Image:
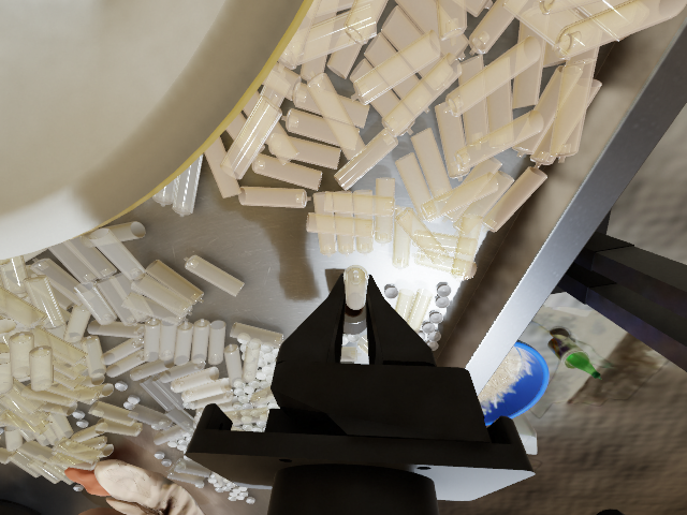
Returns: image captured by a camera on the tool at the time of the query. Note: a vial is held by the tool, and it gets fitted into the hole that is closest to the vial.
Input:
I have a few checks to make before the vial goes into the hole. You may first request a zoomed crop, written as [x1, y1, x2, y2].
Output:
[310, 230, 430, 350]
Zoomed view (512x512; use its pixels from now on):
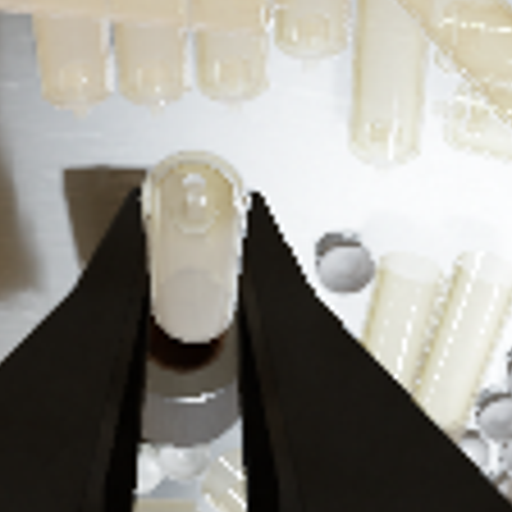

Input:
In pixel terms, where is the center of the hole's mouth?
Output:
(182, 333)

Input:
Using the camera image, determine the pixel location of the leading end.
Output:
(193, 301)

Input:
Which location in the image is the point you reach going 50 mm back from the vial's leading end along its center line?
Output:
(194, 192)

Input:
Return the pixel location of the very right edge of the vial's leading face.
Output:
(235, 303)

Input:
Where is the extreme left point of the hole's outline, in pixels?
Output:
(143, 332)

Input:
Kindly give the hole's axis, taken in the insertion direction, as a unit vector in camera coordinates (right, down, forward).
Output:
[0.02, 0.67, 0.75]

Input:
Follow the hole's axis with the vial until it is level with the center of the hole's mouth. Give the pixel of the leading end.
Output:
(191, 365)

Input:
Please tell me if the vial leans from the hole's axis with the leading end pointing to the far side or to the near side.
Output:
Far side

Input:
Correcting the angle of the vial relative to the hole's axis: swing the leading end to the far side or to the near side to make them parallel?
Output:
Near side

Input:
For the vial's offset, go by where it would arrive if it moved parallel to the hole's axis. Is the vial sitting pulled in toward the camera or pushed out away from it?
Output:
Pulled in toward the camera, 7 mm.

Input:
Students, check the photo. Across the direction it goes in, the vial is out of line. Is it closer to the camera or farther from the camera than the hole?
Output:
Closer
